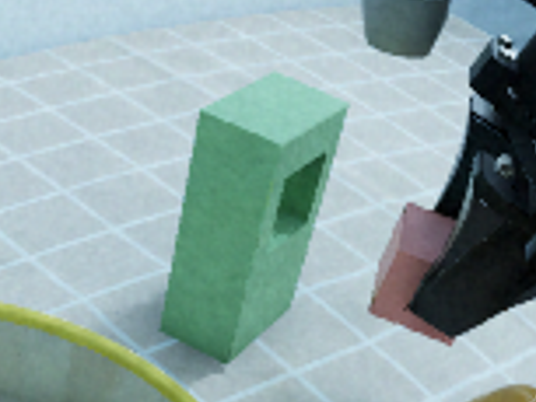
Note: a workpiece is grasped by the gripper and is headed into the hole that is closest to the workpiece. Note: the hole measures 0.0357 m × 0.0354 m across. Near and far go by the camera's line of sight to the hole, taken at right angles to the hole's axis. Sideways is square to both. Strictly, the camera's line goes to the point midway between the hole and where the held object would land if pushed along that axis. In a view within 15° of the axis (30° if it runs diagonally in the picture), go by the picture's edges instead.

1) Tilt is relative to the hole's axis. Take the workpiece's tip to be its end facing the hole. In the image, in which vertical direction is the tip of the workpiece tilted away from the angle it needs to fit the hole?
Down
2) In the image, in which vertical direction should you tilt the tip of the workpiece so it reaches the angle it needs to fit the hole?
Up
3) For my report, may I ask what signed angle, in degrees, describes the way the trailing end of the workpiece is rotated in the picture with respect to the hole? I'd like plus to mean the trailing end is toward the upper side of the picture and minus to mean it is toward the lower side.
+6.4°
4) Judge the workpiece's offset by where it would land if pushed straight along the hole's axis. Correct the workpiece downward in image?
No
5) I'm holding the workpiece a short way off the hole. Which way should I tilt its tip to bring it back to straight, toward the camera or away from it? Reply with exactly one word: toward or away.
away
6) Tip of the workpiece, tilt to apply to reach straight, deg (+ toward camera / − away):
-18.3°
